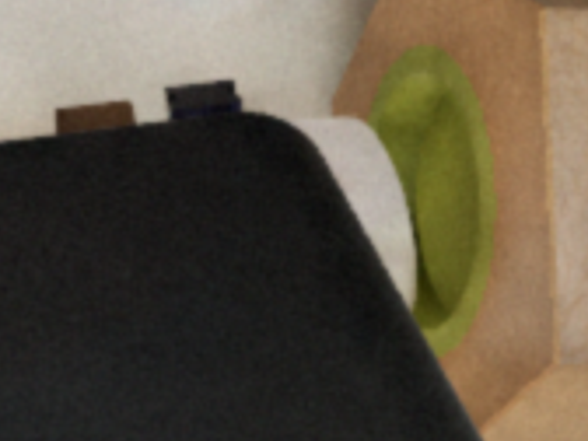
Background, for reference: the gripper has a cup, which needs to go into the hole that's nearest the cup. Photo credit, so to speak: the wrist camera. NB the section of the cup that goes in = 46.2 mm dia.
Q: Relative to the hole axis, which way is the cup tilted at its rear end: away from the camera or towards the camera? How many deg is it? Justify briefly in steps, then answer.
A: If it were straight, the cup would be seen about 68° from end-on
It's seen about 70° from end-on
Its rear end leans 70 - 68 = 2° away from the camera, so its leading end points towards the camera
Answer: 2° away
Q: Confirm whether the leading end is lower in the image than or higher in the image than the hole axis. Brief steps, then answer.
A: Leading end at (369, 225), hole at (417, 202)
Gap along the axis ≈ 9.1 mm
Pushed straight in, it lands at (412, 225)
Its miss has a component of 22.8 px down in the image
Scale that way ≈ 5.03 px/mm
Offset = 22.8 / 5.03 = 4.5 mm
Answer: lower
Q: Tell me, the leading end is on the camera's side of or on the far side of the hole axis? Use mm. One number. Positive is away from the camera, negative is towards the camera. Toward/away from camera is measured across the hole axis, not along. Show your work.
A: Leading end at (369, 225), hole at (417, 202)
Gap along the axis ≈ 9.1 mm
Pushed straight in, it lands at (412, 225)
Its miss has a component of 5.0 px away from the camera
Scale that way ≈ 2.15 px/mm
Offset = 5.0 / 2.15 = 2.3 mm
Answer: +2.3
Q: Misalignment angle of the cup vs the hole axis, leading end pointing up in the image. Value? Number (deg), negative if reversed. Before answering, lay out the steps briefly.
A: Leading end at (369, 225)
10 mm back along its center line: (322, 235)
If it were straight, that would be at (322, 227)
The difference has a component of 8.9 px down in the image
At about 5.12 px/mm, that's 8.9 / 5.12 = 1.7 mm
Its rear end leans asin(1.7 / 10) = 10° that way, so its leading end points up in the image
Answer: +10
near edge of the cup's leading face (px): (413, 227)
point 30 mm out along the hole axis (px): (271, 204)
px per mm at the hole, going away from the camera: 2.2
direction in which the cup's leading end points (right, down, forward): [0.96, -0.19, 0.21]
